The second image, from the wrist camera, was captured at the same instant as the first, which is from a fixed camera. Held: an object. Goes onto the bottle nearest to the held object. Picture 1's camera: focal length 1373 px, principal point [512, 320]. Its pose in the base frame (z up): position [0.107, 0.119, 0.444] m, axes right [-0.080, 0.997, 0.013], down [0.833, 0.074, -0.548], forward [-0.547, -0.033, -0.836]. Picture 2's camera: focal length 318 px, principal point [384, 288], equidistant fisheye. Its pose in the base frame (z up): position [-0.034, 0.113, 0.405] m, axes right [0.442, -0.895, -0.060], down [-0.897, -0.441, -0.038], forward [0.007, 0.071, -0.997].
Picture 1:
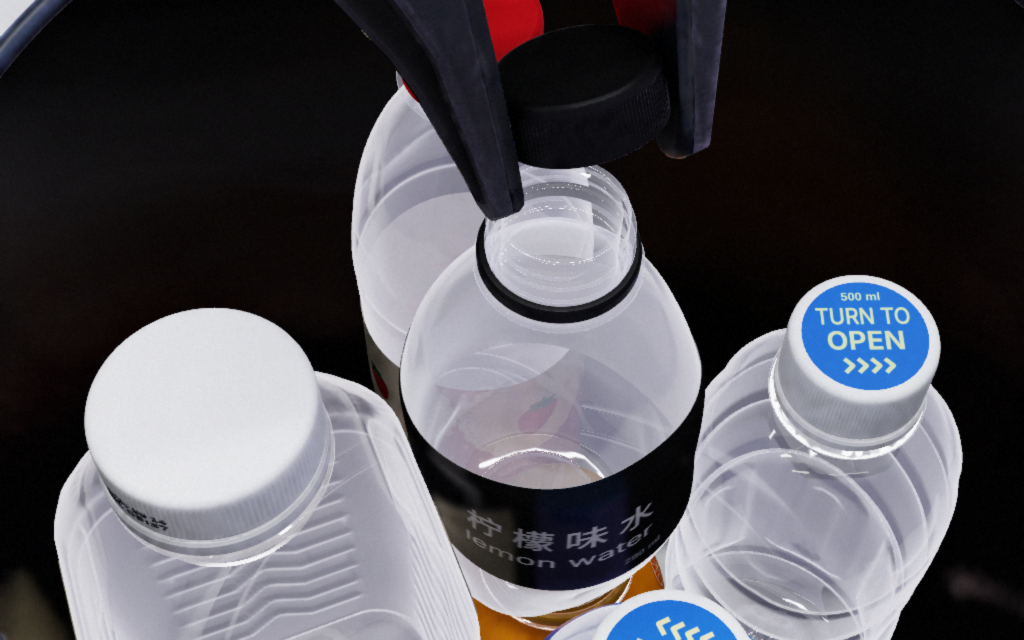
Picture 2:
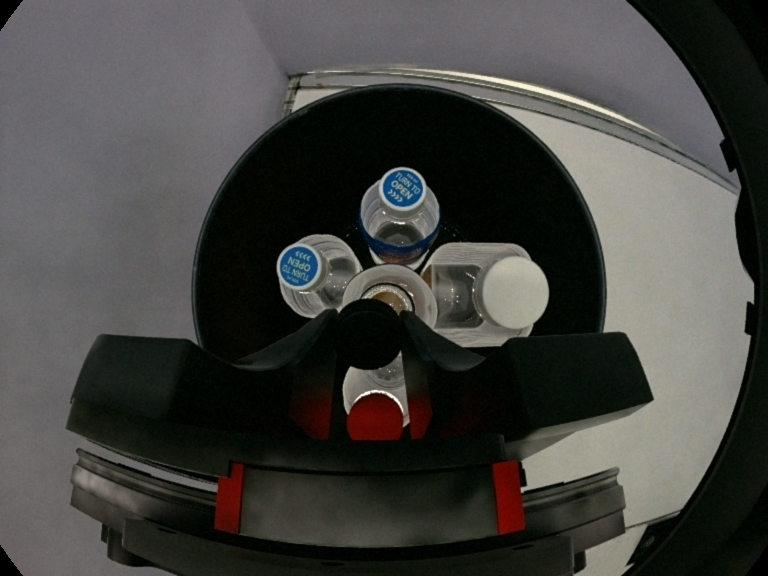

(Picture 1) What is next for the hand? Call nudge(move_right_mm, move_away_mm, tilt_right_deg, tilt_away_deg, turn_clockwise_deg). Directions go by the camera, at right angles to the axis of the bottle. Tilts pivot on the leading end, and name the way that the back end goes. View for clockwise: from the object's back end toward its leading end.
nudge(-2.6, -9.0, 14, -18, 0)

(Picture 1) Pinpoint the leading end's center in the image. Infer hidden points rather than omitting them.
[584, 122]

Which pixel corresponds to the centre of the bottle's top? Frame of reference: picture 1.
[562, 209]

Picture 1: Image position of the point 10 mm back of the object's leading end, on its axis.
[573, 71]

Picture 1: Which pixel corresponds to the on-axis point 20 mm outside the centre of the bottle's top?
[567, 134]

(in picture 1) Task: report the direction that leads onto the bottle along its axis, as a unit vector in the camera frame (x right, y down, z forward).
[-0.01, 0.55, 0.84]

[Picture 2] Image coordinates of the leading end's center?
[368, 329]

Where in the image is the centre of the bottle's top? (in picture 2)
[384, 312]

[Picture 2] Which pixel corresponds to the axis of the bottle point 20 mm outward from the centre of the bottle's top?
[381, 314]

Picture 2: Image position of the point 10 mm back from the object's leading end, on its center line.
[367, 340]

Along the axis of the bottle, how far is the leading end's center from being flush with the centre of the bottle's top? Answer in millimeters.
13.4 mm

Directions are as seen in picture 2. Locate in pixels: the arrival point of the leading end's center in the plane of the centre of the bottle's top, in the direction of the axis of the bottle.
[371, 326]

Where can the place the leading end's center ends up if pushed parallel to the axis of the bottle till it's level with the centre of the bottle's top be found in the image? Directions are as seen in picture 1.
[579, 171]
